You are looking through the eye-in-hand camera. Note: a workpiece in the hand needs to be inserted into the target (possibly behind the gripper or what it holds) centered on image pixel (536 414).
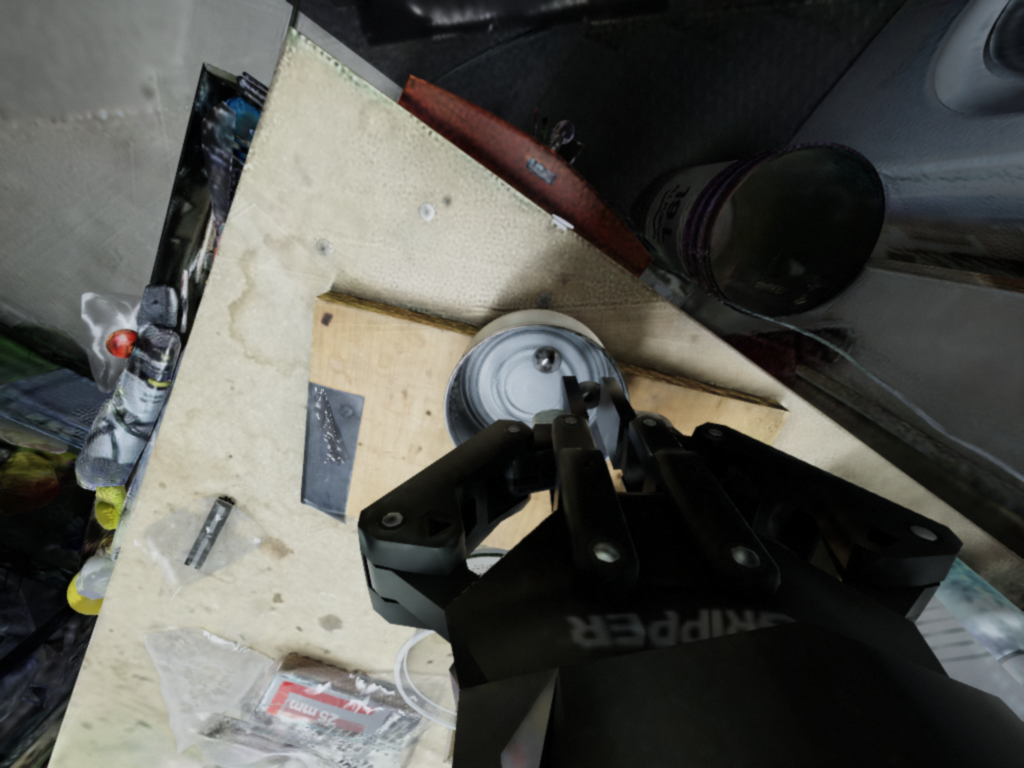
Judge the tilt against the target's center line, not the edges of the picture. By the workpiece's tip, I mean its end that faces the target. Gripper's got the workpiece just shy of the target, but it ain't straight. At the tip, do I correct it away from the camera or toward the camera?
Away
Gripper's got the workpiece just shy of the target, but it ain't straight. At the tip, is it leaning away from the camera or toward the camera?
Toward
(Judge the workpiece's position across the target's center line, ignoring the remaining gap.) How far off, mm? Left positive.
-23.9 mm
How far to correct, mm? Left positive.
23.9 mm
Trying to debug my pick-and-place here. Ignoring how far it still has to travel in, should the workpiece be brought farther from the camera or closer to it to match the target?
Farther
